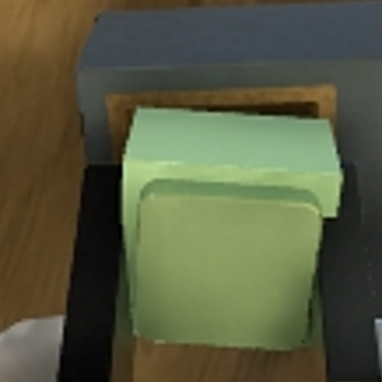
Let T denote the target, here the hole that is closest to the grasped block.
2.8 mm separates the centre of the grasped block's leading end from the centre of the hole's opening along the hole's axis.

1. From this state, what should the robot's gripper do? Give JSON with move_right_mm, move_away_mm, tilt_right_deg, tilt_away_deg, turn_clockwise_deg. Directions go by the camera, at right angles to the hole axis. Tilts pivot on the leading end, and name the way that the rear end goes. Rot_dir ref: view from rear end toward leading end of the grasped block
{"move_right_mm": -0.3, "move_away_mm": 0.2, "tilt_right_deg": 0, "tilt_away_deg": 0, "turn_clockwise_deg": -6}

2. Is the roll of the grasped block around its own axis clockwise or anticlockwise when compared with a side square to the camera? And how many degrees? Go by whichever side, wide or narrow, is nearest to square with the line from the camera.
Clockwise, 3°

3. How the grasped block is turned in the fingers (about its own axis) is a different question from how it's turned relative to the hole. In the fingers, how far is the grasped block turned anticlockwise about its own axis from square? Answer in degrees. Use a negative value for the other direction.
-6
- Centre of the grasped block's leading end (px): (226, 196)
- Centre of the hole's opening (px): (224, 189)
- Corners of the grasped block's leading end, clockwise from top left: (136, 106), (329, 119), (308, 277), (132, 265)
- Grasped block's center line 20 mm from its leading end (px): (225, 262)
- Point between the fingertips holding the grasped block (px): (221, 190)
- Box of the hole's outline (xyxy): [124, 101, 318, 267]
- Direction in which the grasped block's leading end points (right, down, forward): [0.04, -0.44, 0.90]
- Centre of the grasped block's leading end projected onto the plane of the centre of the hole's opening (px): (226, 188)
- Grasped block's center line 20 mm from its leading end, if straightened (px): (225, 262)
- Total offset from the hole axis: 0.0003 m
